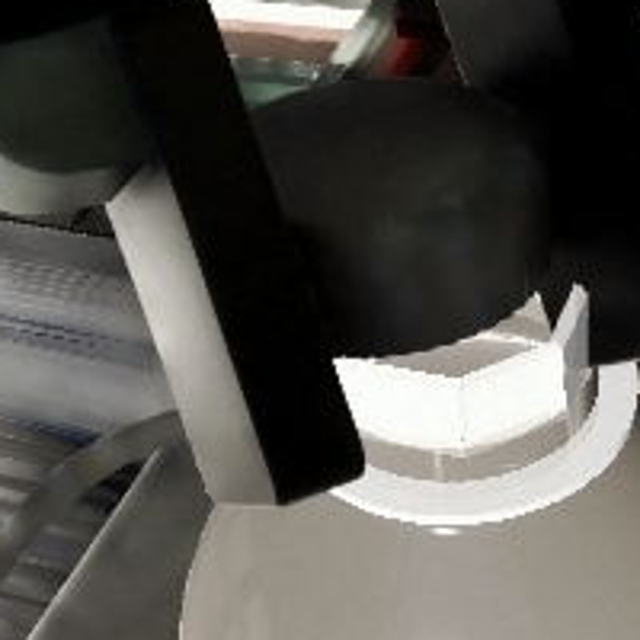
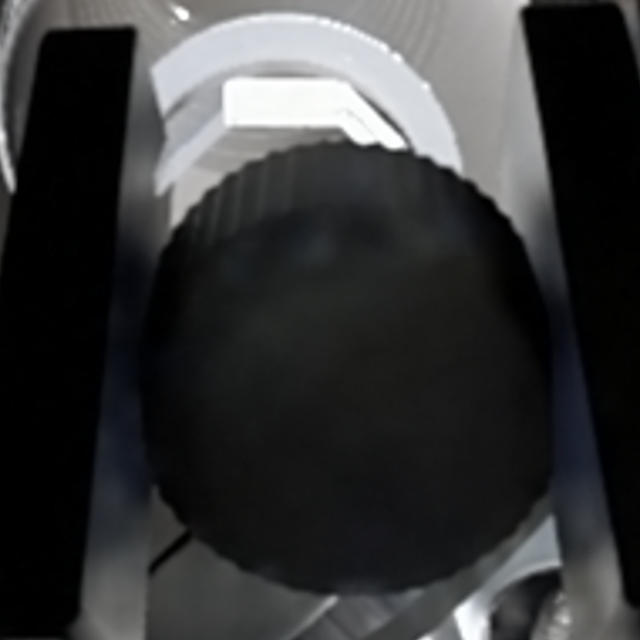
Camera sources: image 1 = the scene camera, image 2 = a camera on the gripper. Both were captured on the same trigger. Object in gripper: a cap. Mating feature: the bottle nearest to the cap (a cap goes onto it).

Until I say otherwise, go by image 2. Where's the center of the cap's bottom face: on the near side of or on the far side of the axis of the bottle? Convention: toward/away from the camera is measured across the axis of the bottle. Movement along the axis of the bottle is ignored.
Far side
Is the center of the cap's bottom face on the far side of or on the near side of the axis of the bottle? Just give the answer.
Far side
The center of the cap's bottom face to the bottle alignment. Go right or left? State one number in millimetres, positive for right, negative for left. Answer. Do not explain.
-4
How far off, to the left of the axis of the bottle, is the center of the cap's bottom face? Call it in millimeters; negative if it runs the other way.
-4
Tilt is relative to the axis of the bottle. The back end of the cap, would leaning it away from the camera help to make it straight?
No
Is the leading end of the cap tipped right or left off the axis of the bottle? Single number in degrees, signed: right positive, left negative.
4.8
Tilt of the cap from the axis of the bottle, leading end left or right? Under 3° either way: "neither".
Right
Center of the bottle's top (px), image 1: (448, 291)
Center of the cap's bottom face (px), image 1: (377, 263)
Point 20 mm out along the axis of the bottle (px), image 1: (428, 93)
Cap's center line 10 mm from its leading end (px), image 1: (367, 160)
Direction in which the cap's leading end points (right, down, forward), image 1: [0.10, 0.85, 0.52]
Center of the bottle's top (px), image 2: (284, 254)
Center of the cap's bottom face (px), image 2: (345, 321)
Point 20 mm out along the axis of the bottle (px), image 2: (299, 398)
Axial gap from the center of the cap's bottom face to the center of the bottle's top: 2 mm
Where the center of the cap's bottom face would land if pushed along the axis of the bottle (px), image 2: (342, 308)
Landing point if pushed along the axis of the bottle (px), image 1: (380, 281)
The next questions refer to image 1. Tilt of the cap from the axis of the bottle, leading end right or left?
Left
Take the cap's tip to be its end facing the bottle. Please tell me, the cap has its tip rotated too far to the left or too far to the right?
Too far to the left.
